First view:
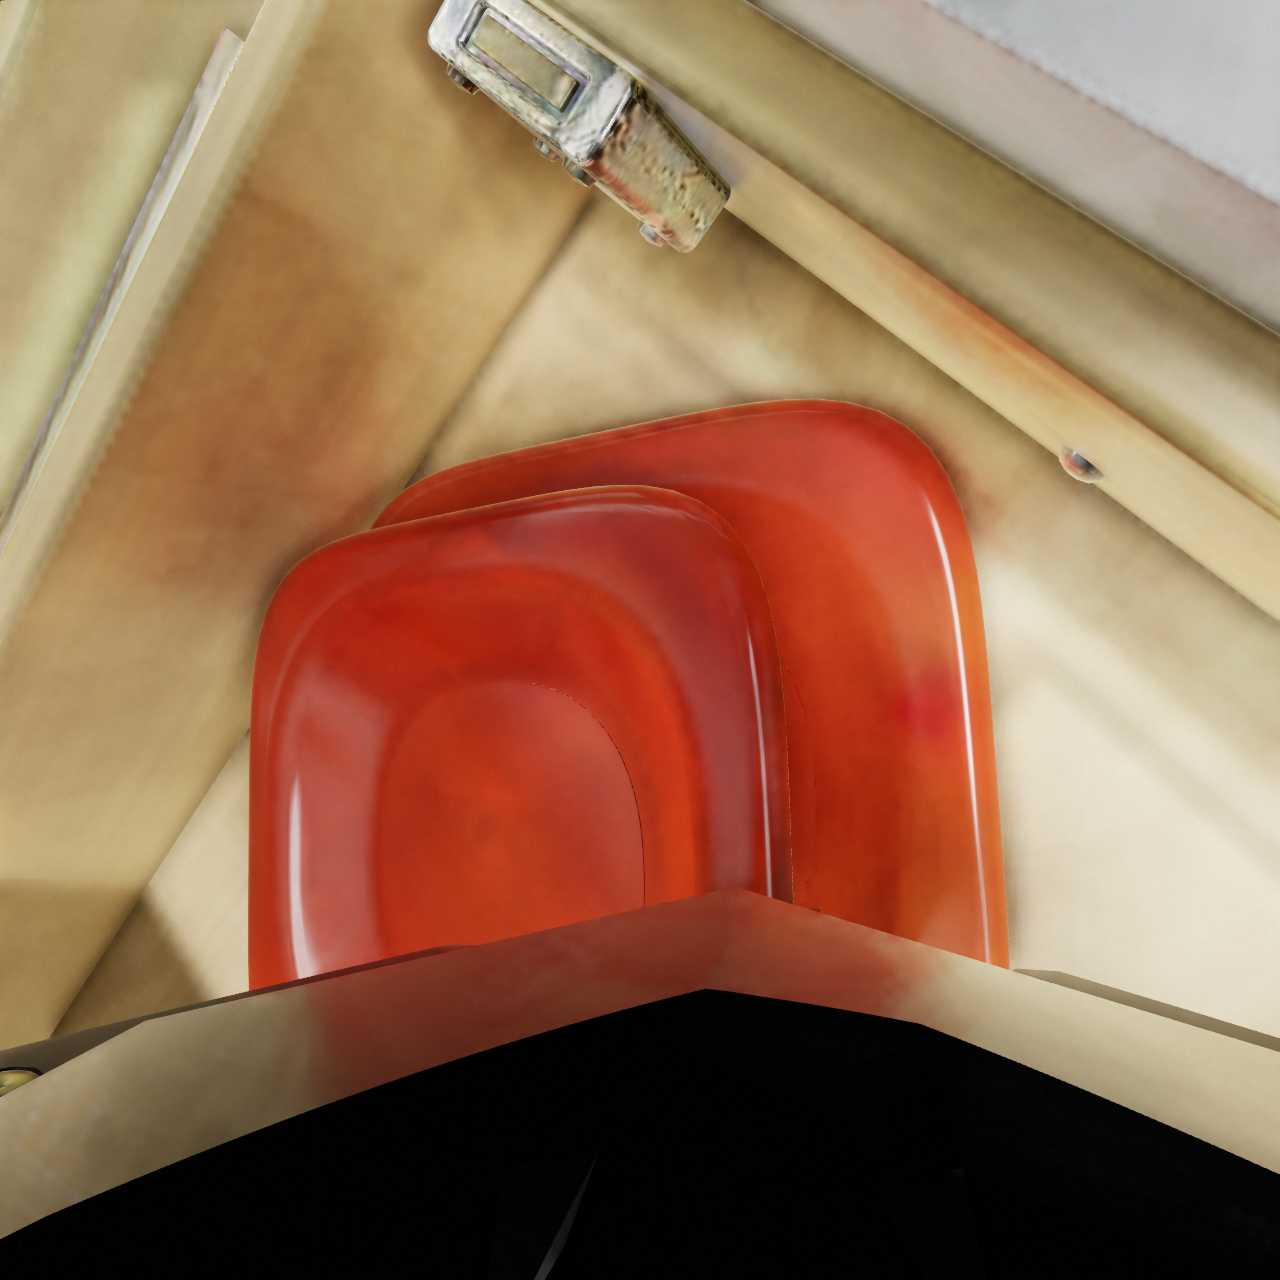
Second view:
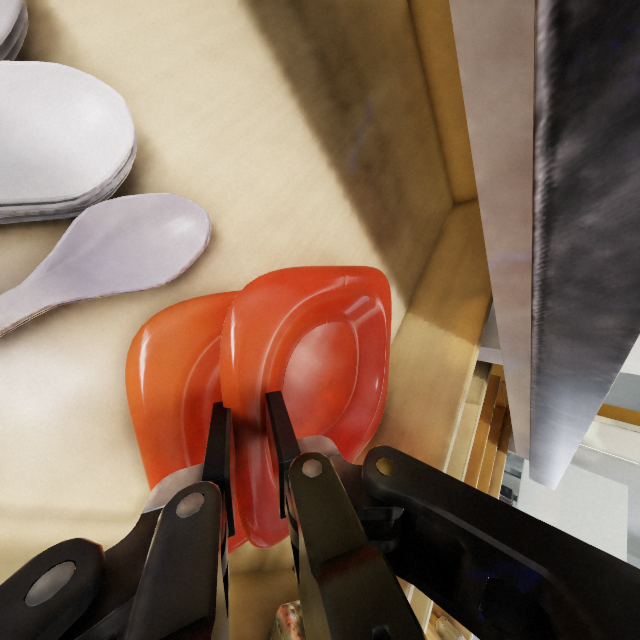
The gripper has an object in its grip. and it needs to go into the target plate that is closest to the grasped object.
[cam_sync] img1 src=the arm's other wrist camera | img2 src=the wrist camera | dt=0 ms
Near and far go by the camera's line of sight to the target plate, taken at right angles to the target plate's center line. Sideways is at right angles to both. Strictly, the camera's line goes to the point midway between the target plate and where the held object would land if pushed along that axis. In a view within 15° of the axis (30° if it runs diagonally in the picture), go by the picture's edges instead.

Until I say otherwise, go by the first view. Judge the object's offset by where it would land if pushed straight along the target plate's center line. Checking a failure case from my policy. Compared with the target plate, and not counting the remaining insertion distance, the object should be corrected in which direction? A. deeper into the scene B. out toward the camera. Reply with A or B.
B
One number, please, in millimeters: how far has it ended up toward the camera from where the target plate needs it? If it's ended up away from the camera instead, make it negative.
-25.3 mm
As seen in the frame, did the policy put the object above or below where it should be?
Below
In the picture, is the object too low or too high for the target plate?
It's too low in the picture.
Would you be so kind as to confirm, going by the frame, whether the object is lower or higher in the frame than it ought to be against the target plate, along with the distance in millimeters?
Lower, 7.3 mm
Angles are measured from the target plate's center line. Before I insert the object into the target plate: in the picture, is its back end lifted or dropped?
Lifted
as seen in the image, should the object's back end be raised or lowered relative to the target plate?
it should be lowered.
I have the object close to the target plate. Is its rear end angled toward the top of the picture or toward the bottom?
Top
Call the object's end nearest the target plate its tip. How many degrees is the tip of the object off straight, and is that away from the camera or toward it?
5°, toward the camera
